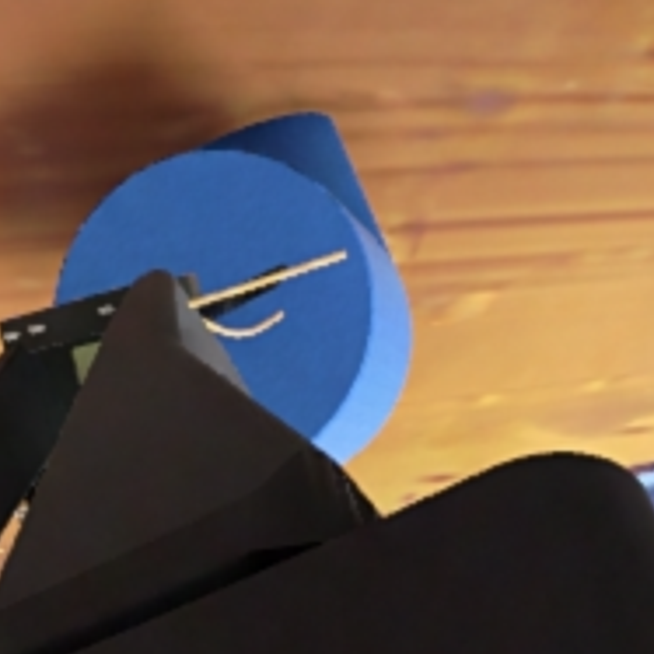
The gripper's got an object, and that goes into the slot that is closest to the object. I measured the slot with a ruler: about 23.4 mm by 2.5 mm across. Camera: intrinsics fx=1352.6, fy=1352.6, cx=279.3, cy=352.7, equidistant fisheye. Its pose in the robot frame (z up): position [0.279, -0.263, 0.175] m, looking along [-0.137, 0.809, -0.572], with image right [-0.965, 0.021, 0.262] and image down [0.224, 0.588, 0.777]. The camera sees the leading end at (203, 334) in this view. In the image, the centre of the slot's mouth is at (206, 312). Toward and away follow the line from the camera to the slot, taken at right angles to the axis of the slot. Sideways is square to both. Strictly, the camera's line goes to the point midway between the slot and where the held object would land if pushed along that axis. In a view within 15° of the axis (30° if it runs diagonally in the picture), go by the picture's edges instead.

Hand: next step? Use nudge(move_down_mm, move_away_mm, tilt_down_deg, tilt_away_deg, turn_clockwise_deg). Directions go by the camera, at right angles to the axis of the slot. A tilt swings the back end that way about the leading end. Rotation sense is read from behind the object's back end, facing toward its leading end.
nudge(-3.0, 9.0, -9, 9, -12)
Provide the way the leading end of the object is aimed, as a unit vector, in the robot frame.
[-0.32, 0.74, -0.59]
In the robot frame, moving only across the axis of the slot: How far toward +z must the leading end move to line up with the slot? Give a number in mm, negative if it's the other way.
-8
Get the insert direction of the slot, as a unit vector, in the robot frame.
[-0.36, 0.85, -0.39]
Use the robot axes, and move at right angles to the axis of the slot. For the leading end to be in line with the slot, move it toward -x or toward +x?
+x
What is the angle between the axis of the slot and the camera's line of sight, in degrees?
20
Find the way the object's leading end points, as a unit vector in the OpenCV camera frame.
[0.17, -0.09, 0.98]
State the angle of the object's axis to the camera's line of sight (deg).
14
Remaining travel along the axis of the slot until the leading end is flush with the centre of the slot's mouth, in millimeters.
23 mm
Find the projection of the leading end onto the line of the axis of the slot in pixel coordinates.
(153, 289)
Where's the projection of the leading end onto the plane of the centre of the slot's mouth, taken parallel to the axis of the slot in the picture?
(251, 353)
